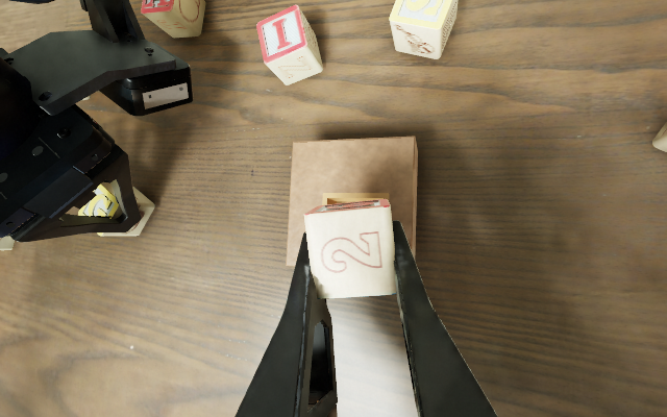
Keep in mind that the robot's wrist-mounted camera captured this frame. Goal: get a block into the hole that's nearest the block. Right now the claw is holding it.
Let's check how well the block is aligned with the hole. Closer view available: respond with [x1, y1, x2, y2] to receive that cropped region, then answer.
[290, 150, 440, 300]
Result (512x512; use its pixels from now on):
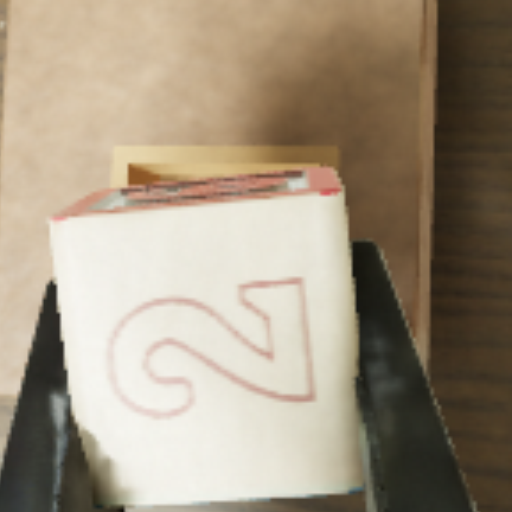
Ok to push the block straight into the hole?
No. Tilt the block's rear end 10 deg left and 11 deg up in the image, pivoting on its leading end. Twist it 7 deg clockwise, as seen from its rear end. Shift the block 9.0 mm left and 5.2 mm up in the image. Then guide it straight in.
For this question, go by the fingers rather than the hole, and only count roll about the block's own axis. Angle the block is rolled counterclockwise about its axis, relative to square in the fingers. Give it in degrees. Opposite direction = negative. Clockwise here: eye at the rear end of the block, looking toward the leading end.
-2
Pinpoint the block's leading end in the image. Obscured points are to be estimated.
[225, 296]
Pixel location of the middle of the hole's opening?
[217, 264]
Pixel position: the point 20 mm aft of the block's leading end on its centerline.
[214, 332]
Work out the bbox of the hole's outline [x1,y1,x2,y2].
[118, 162, 321, 373]
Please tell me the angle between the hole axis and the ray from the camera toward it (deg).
14
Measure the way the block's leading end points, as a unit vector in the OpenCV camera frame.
[0.13, -0.11, 0.99]
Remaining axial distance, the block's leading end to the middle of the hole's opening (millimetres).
Can't tell exactly from nearly end-on: probably 22 to 40 mm. A look from the side would help.
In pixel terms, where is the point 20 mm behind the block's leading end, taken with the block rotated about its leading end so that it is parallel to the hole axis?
[182, 295]
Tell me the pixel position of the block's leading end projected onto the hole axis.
[157, 255]
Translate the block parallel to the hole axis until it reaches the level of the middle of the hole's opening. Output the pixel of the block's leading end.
[274, 297]
